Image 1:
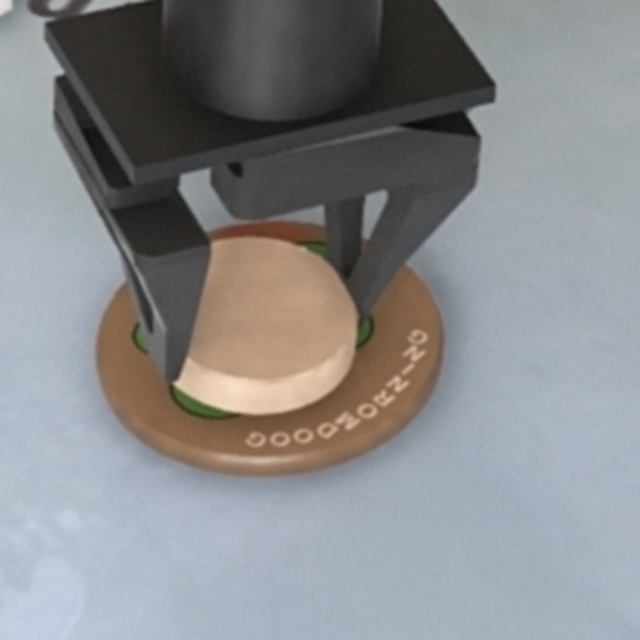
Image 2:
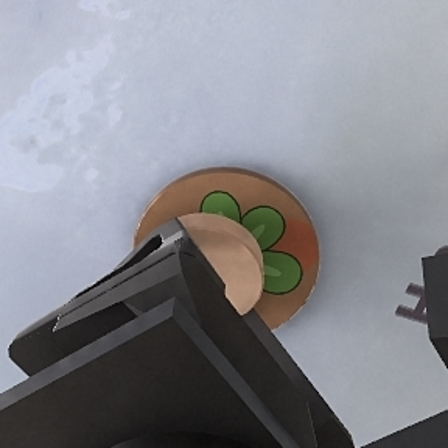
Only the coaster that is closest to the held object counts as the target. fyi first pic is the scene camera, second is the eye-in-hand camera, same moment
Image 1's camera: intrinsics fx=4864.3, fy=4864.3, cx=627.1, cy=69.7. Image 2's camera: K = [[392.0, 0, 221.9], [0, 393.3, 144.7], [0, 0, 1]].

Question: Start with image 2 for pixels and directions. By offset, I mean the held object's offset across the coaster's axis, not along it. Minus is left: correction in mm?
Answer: 9.7 mm

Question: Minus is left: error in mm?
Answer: -9.7 mm

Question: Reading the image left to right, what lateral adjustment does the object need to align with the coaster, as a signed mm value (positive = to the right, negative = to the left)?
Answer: +9.7 mm

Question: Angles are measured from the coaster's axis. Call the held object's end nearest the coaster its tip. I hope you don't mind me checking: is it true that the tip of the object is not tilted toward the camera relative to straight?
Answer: No

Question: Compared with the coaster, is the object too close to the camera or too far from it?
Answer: Too close
